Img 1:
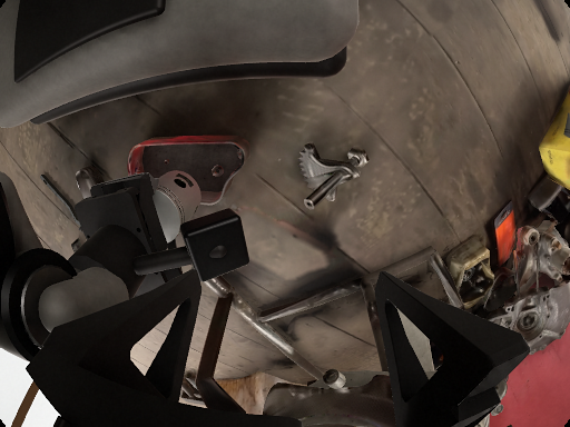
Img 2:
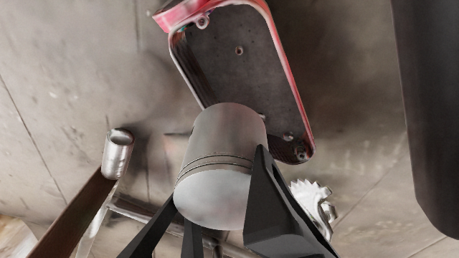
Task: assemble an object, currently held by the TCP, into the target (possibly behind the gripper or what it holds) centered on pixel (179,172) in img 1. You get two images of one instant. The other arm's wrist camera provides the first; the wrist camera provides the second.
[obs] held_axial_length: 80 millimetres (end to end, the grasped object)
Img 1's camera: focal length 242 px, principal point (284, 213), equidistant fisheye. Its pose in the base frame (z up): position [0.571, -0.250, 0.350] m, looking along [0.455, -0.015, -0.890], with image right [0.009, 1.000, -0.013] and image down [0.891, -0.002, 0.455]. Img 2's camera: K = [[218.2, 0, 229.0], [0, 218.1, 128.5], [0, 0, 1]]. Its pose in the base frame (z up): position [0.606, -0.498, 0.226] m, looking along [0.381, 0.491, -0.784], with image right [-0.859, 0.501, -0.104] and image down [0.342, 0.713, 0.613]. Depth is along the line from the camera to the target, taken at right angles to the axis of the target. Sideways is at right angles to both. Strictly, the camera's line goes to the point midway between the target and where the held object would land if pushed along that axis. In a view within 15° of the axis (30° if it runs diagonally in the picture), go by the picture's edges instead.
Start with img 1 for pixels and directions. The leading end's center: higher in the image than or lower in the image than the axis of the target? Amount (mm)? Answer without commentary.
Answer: 21.9 mm lower
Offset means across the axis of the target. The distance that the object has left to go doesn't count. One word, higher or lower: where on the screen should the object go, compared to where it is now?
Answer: higher
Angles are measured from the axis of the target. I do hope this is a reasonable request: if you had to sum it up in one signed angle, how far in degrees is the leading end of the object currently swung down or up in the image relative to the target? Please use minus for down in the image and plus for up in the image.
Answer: -1.9°
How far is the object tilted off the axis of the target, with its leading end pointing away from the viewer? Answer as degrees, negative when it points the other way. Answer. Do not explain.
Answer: 2.9
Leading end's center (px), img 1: (178, 194)
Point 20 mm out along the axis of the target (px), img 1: (173, 177)
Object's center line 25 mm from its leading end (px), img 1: (170, 201)
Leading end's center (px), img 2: (229, 133)
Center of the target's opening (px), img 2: (250, 105)
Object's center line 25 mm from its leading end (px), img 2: (227, 152)
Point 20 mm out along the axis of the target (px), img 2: (249, 117)
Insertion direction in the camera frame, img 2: [0.10, -0.61, 0.78]
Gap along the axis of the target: 24.8 mm
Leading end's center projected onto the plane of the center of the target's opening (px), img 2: (231, 118)
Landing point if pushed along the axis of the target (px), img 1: (184, 187)
